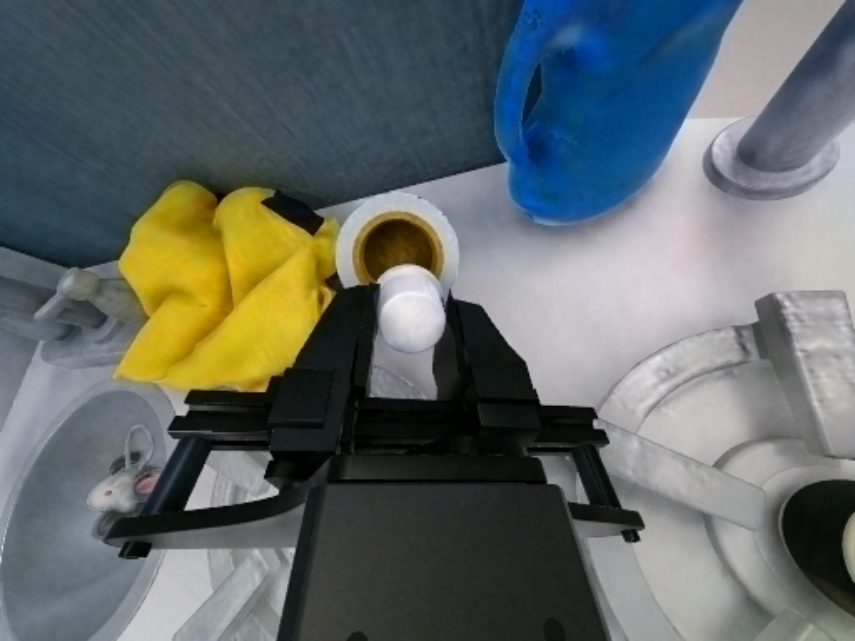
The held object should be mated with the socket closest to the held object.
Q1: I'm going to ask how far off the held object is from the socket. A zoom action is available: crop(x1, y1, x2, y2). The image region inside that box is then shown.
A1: crop(310, 140, 540, 370)
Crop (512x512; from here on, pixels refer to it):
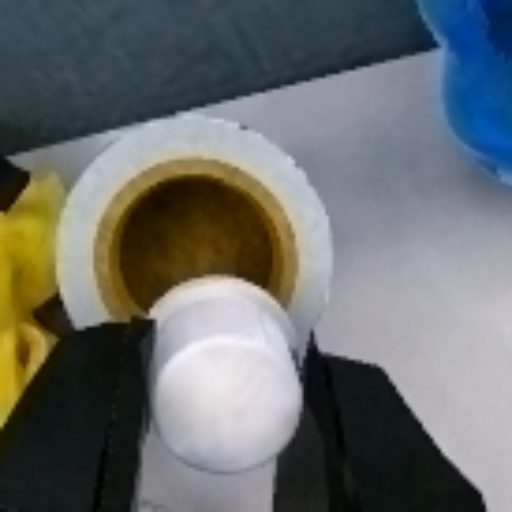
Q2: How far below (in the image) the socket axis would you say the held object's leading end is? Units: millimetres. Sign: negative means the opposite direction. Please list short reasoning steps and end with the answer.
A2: Leading end at x=217, y=353, socket at x=197, y=265
Gap along the axis ≈ 1.9 mm
Pushed straight in, it lands at x=216, y=350
Its miss has a component of 86.1 px down in the image
Scale that way ≈ 6.16 px/mm
Offset = 86.1 / 6.16 = 14.0 mm
Final answer: +14.0
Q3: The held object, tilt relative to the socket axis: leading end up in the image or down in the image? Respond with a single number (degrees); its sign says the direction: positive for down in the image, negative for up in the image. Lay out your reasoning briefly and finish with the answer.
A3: Leading end at x=217, y=353
20 mm back along its center line: x=226, y=399
If it were straight, that would be at x=222, y=385
The difference has a component of 14.8 px down in the image
At about 7.18 px/mm, that's 14.8 / 7.18 = 2.1 mm
Its tail end leans asin(2.1 / 20) = 6° that way, so its leading end points up in the image
Final answer: -6
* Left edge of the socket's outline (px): x=109, y=265
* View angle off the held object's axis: 18°
